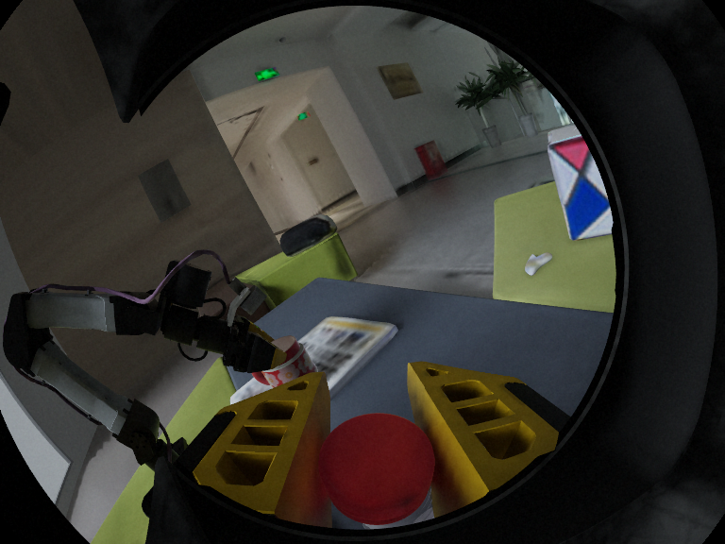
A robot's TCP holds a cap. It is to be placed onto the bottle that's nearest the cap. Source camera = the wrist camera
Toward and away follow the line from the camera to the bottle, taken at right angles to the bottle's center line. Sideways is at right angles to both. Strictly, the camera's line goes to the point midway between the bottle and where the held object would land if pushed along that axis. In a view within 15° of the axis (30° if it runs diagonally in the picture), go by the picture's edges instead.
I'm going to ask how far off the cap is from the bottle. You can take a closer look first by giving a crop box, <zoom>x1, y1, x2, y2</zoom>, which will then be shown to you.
<zoom>290, 354, 480, 544</zoom>
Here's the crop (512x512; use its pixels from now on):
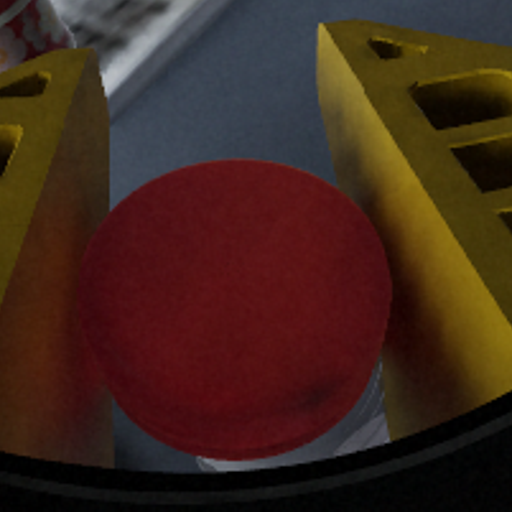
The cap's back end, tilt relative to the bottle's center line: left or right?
Right
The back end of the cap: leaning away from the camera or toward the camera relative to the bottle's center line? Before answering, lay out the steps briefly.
Leading end at (238, 337)
10 mm back along its center line: (234, 300)
If it were straight, that would be at (198, 297)
The difference has a component of 21.5 px toward the camera
At about 7.11 px/mm, that's 21.5 / 7.11 = 3.0 mm
Its back end leans asin(3.0 / 10) = 17° that way, so its leading end points away from the camera
Answer: Toward
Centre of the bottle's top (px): (263, 360)
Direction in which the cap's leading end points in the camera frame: [0.07, 0.89, 0.44]
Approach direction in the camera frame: [0.45, 0.84, 0.31]
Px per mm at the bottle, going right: 8.3
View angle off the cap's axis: 24 degrees
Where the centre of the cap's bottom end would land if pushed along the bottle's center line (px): (263, 361)
